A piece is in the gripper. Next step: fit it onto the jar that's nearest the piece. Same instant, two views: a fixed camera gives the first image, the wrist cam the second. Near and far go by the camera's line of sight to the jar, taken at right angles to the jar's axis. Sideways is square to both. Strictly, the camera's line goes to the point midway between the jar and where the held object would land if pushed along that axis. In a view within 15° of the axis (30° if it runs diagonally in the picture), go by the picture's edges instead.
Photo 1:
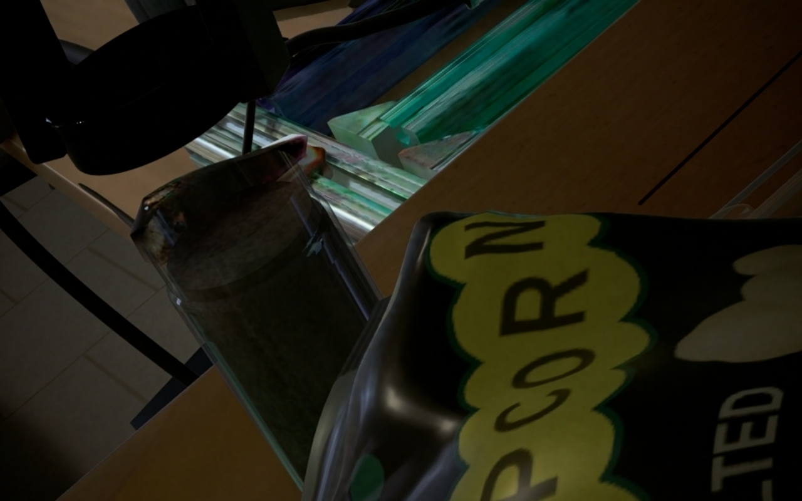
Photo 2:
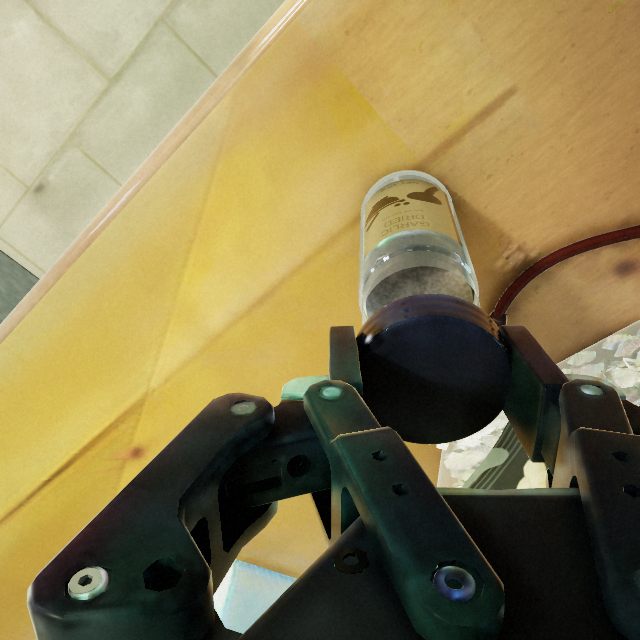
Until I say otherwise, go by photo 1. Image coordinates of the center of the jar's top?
(238, 233)

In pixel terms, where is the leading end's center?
(165, 111)

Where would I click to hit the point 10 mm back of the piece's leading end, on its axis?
(142, 73)

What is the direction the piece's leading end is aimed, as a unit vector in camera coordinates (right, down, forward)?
[0.42, 0.76, 0.50]

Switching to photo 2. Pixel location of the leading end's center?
(427, 359)

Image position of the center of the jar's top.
(418, 305)

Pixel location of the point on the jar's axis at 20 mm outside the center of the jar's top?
(423, 338)

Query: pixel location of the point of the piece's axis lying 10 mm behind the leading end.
(429, 379)

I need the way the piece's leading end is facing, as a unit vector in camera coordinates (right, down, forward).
[0.08, -0.52, 0.85]

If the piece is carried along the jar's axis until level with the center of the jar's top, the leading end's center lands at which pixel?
(419, 300)

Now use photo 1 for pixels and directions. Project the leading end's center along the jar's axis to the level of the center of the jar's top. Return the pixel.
(239, 228)

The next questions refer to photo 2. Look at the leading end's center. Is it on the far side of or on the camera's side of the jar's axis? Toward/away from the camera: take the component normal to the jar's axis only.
Camera's side

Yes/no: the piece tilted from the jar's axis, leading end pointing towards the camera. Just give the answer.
No

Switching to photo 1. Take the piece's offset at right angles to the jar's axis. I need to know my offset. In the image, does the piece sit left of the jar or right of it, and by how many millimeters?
Right of it, 0.8 mm

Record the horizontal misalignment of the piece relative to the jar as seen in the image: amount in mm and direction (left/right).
0.8 mm right

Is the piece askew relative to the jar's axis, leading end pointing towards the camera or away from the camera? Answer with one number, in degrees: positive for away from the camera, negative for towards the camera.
-2

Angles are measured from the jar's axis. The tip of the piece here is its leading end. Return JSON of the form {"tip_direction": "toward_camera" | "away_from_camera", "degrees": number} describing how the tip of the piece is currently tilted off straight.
{"tip_direction": "toward_camera", "degrees": 2}
